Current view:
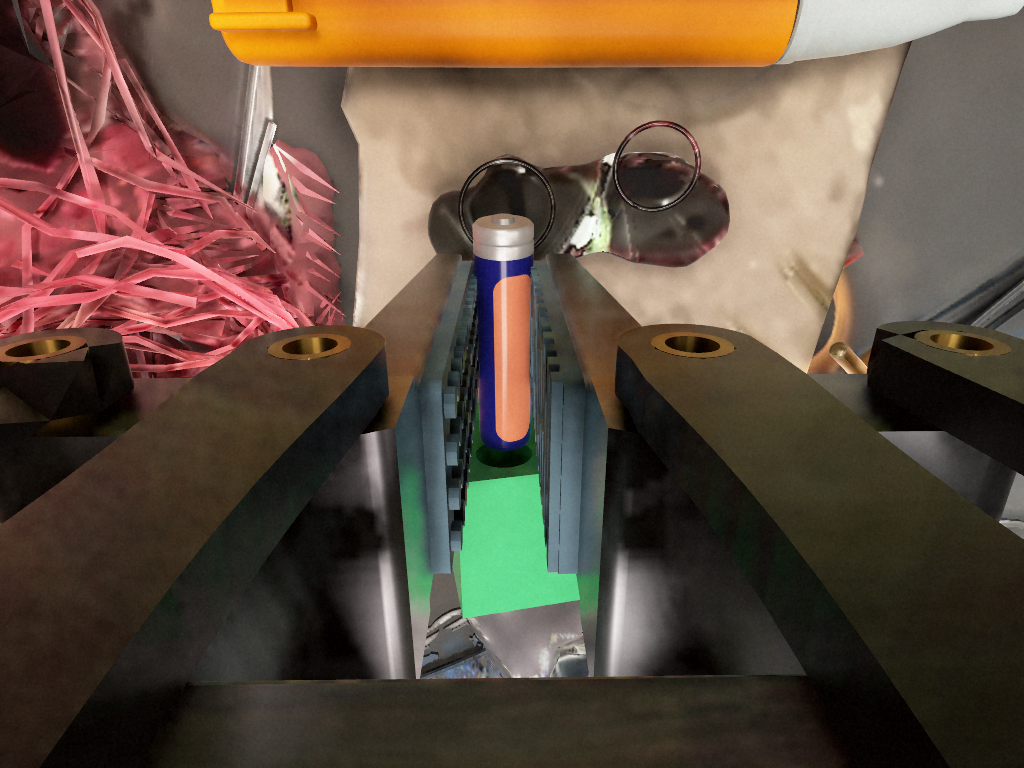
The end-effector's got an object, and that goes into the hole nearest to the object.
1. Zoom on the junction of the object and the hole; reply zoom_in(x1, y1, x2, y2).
zoom_in(310, 210, 630, 530)
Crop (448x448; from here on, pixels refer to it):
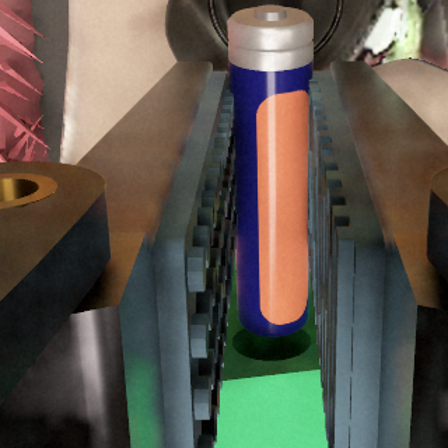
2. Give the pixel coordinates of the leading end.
(273, 318)
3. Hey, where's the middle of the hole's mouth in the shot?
(271, 341)
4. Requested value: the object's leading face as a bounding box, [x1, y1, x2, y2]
[237, 298, 309, 339]
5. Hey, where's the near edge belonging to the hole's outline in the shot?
(271, 360)
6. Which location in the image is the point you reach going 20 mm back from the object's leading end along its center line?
(272, 193)
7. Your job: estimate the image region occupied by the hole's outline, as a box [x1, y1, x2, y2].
[231, 323, 311, 360]
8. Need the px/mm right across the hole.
7.0
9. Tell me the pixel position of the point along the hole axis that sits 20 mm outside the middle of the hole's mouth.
(269, 208)
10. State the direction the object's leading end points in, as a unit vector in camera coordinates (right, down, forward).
[0.00, 0.87, 0.50]
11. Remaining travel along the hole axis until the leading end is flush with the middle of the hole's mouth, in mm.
2.4 mm
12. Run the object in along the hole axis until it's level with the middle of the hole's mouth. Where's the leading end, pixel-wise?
(273, 333)
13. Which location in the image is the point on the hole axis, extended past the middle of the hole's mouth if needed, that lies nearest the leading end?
(271, 325)
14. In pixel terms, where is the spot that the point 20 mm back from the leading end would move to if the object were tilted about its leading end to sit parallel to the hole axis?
(271, 185)
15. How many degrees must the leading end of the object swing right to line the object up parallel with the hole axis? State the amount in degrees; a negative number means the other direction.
0
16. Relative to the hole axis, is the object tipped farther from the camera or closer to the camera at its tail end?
Closer
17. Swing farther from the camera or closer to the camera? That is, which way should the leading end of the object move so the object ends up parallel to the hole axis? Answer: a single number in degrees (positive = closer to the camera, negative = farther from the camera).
+8
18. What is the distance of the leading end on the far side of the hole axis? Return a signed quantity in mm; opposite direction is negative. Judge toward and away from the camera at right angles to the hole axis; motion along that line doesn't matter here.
+2.3
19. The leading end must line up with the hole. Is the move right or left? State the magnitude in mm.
0.3 mm left
